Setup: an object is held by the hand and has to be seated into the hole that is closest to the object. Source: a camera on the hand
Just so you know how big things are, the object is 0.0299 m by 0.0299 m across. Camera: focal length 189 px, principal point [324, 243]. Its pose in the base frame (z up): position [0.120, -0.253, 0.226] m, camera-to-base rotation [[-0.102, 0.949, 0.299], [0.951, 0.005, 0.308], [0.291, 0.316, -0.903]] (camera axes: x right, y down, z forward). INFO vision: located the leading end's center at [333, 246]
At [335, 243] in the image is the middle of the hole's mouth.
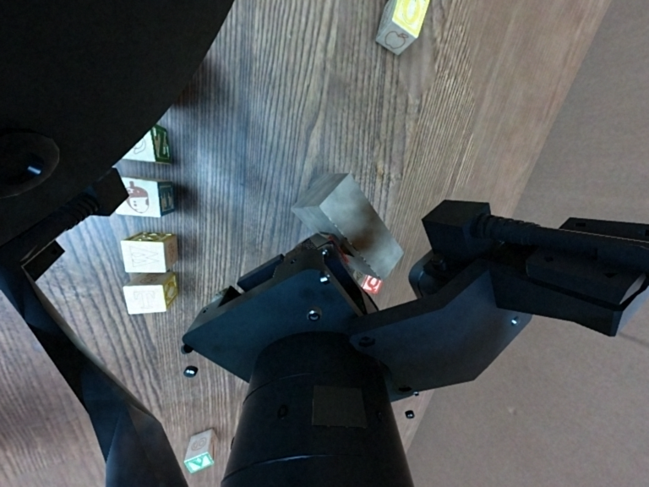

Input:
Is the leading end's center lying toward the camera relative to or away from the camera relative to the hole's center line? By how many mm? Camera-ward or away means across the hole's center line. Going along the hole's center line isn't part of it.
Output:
Can't tell exactly from this view: probably between 16 mm toward and 1 mm toward. I'd look again from closer, or from another side.
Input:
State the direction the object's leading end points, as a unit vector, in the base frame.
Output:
[-0.62, 0.76, -0.20]
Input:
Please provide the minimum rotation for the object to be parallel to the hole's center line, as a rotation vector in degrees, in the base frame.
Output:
[-3, -1, 7]
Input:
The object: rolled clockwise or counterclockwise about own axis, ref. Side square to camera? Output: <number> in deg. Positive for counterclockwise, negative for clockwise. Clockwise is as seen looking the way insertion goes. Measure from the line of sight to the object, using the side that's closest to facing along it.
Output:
-21.3
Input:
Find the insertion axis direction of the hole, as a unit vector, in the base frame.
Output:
[-0.70, 0.67, -0.25]
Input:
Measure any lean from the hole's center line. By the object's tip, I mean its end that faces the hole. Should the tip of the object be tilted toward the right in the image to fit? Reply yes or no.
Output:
no
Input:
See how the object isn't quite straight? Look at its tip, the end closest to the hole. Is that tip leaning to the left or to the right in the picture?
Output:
Right
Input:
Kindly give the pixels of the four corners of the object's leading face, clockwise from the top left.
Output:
[317, 233], [330, 234], [350, 261], [335, 256]
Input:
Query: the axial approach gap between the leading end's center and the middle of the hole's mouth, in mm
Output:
5
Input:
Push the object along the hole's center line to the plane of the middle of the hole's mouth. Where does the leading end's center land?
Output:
[336, 242]
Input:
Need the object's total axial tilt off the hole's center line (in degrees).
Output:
7.5
